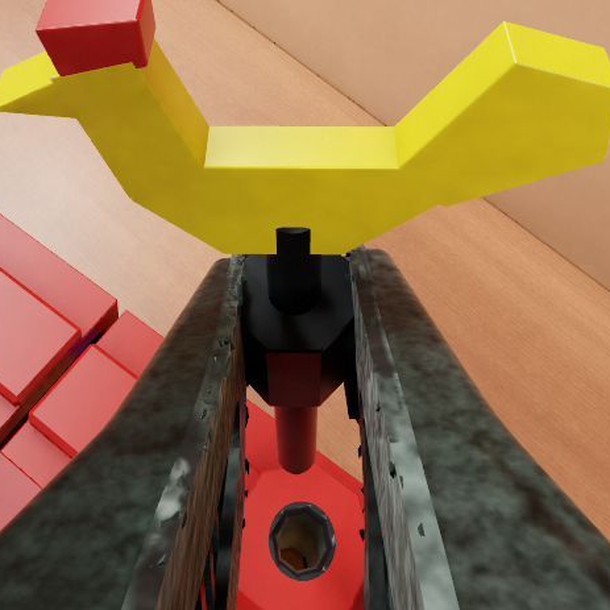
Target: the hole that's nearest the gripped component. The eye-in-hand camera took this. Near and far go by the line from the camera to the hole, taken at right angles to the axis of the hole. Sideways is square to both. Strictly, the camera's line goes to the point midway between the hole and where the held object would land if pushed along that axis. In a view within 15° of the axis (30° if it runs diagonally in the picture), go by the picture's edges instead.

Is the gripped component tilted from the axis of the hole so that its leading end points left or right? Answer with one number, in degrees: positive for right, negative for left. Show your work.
Leading end at (296, 466)
50 mm back along its center line: (294, 307)
If it were straight, that would be at (349, 315)
The difference has a component of 53.0 px left
At about 8.87 px/mm, that's 53.0 / 8.87 = 6.0 mm
Its top leans asin(6.0 / 50) = 7° that way, so its leading end points right
=> 7
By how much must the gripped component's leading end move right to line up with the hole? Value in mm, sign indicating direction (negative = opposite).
4.9
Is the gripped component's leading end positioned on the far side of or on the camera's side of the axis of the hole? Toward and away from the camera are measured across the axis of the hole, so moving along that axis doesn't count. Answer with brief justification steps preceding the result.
Leading end at (296, 466), hole at (302, 540)
Gap along the axis ≈ 11.7 mm
Pushed straight in, it lands at (288, 490)
Its miss has a component of 36.9 px away from the camera
Scale that way ≈ 6.76 px/mm
Offset = 36.9 / 6.76 = 5.5 mm
=> Far side
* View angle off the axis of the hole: 15 deg
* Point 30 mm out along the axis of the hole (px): (329, 477)
